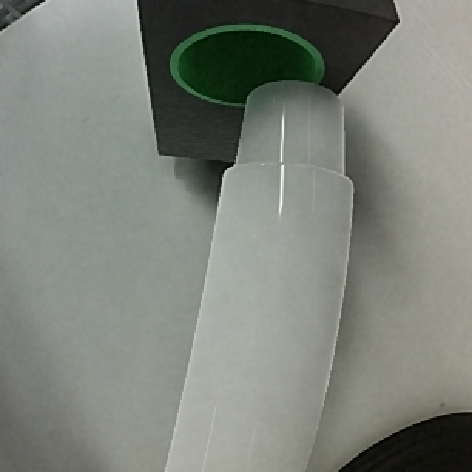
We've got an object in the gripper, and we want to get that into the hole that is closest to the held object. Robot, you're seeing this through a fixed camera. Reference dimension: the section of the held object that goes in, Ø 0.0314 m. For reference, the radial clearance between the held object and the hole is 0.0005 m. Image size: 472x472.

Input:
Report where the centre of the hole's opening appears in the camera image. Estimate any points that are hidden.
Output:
(247, 73)
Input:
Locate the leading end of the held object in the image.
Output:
(295, 103)
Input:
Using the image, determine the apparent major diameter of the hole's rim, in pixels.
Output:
140 px
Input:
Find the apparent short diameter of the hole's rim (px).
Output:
74 px
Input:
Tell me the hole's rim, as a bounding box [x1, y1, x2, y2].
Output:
[177, 30, 316, 104]
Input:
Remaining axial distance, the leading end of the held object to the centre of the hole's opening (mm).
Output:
2 mm
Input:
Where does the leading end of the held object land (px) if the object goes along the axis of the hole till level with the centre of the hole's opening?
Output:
(294, 96)
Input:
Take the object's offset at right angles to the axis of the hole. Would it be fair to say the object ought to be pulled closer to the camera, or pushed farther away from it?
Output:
pulled
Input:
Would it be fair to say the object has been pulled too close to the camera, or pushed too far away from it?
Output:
pushed
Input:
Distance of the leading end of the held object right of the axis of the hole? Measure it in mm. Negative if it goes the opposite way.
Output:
12
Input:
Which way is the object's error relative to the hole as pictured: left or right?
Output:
Right
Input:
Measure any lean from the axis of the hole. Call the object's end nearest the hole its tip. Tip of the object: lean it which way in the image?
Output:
Left
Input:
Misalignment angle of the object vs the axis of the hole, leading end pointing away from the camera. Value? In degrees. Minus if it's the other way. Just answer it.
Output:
0
